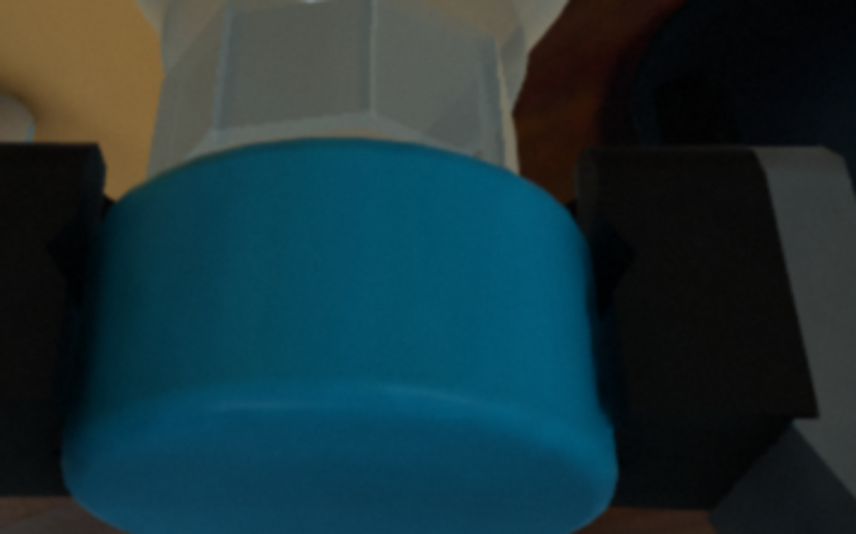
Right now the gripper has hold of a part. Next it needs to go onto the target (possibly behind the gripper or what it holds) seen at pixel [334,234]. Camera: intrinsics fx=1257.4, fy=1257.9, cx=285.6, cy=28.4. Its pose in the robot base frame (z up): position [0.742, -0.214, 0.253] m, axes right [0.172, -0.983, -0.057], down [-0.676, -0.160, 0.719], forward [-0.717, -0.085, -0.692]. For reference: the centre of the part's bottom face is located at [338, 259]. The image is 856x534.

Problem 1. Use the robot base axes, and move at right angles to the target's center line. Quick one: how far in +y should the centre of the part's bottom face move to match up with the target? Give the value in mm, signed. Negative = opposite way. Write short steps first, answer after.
Move right ≈ -0.3 mm, along [0.18, -0.98, 0.00]
Move away from the camera ≈ 2.2 mm, along [-0.98, -0.18, 0.00]
y: -0.3 × -0.98 + 2.2 × -0.18 = -0.1 mm
Final answer: -0.1
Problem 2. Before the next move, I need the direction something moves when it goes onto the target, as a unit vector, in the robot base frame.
[0.00, 0.00, -1.00]
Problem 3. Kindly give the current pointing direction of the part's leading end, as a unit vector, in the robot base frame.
[0.12, 0.05, -0.99]
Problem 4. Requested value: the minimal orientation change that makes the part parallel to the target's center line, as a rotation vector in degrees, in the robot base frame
[-3, 7, 0]
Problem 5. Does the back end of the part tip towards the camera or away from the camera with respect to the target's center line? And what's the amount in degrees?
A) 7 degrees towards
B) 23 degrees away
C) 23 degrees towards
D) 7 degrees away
D
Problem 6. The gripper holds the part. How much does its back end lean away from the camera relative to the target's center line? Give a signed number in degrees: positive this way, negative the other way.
7
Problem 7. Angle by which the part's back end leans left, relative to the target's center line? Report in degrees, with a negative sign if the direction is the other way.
-1
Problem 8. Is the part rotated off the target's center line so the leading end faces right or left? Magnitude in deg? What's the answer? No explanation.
Left, 1 degree
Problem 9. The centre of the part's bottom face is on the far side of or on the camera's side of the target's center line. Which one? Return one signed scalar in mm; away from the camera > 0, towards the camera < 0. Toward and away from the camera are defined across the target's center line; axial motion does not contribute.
-2.2
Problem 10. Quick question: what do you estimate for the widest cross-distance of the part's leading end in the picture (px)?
499 px
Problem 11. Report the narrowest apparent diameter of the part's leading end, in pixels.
227 px
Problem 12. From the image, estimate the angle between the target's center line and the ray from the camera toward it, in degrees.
55 degrees
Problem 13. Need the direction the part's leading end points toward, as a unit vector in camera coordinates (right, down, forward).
[0.03, -0.80, 0.60]
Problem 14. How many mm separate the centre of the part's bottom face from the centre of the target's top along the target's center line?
3.4 mm
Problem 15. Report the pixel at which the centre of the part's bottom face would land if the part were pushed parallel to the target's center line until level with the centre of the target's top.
[339, 215]
